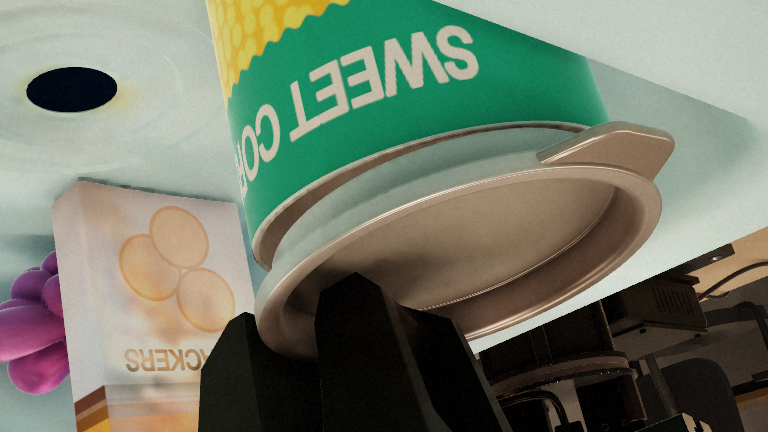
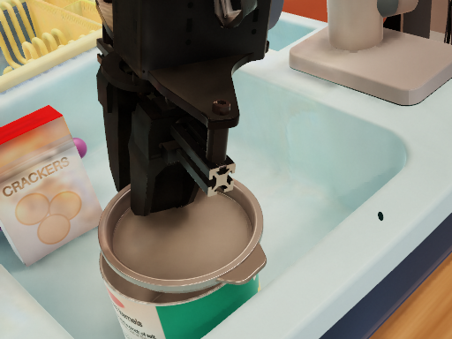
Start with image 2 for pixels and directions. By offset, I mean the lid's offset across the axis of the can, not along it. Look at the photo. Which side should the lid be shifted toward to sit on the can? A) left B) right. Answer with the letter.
A

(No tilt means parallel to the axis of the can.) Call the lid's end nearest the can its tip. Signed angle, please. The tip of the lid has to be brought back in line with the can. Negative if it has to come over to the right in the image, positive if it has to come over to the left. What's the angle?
-5°

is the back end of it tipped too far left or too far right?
right

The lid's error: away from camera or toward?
Toward the camera.

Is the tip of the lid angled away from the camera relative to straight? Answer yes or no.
yes

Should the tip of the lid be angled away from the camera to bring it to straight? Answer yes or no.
no
